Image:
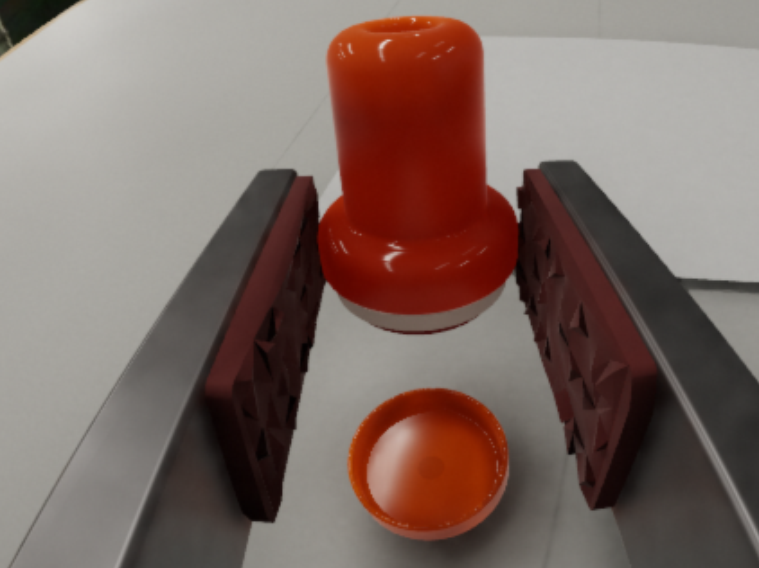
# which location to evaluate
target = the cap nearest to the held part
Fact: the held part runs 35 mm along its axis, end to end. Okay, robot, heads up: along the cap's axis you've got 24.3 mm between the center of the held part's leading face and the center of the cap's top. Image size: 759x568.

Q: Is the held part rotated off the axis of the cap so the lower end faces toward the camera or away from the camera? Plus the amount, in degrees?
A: 12 deg toward

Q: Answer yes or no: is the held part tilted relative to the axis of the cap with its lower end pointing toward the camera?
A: yes

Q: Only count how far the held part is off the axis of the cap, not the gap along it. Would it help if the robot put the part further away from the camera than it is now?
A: No

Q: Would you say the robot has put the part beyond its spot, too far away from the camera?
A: Yes

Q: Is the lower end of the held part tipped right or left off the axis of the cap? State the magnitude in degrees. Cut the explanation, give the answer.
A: 8 deg left
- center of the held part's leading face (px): (421, 286)
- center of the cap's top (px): (426, 455)
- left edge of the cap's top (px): (347, 474)
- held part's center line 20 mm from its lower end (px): (411, 151)
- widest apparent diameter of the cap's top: 163 px
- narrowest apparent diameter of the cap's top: 142 px
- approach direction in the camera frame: [0.17, 0.78, 0.60]
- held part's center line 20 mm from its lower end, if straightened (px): (395, 173)
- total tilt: 14 deg
